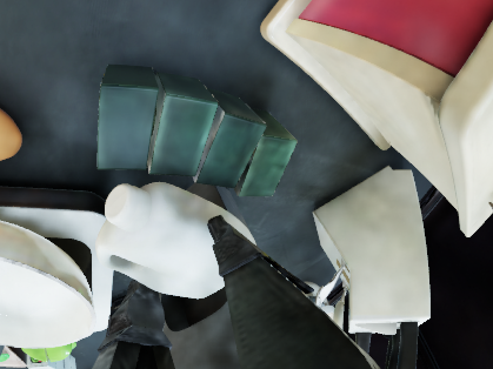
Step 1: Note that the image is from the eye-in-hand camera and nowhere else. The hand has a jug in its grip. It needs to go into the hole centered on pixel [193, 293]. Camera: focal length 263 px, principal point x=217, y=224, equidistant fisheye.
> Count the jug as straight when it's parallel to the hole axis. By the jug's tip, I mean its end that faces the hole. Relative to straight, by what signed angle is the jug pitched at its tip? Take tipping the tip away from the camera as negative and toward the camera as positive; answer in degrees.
-9°

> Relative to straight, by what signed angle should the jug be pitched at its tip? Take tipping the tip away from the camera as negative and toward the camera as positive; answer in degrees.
+9°

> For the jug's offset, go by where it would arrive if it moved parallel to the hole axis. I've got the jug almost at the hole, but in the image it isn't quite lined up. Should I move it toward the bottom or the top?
bottom

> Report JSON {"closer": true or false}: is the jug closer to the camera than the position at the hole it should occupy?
{"closer": true}

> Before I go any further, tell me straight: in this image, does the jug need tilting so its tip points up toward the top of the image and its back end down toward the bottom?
No

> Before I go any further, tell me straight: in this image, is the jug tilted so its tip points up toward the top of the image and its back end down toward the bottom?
Yes
